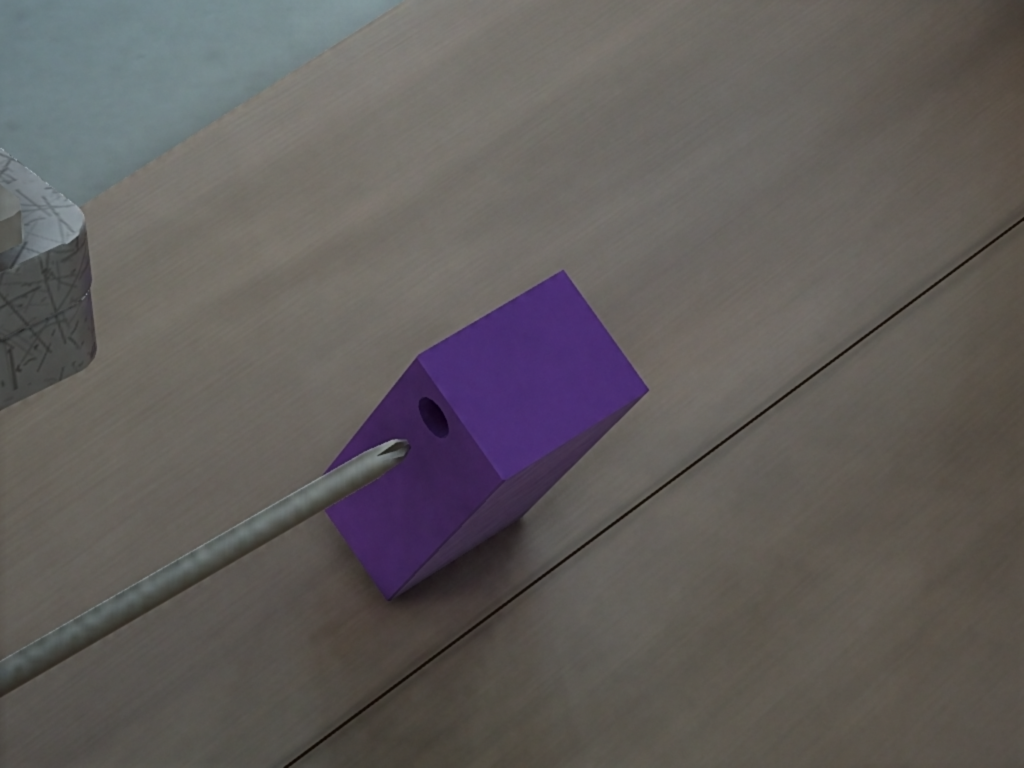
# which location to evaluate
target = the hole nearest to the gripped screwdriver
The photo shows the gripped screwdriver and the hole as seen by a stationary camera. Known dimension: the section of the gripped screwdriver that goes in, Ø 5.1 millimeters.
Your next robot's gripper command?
Move the gripped screwdriver 1.6 mm toward the top of the picture. Then push it straight in.
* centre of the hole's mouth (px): (433, 417)
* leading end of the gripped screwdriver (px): (408, 443)
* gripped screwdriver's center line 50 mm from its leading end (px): (175, 577)
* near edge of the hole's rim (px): (442, 412)
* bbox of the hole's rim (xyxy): [418, 397, 448, 438]
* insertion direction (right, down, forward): [0.75, -0.45, 0.48]
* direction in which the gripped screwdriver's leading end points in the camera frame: [0.76, -0.44, 0.48]
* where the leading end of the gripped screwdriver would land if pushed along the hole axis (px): (439, 425)
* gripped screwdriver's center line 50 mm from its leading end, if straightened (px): (178, 582)
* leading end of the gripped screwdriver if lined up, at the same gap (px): (402, 436)
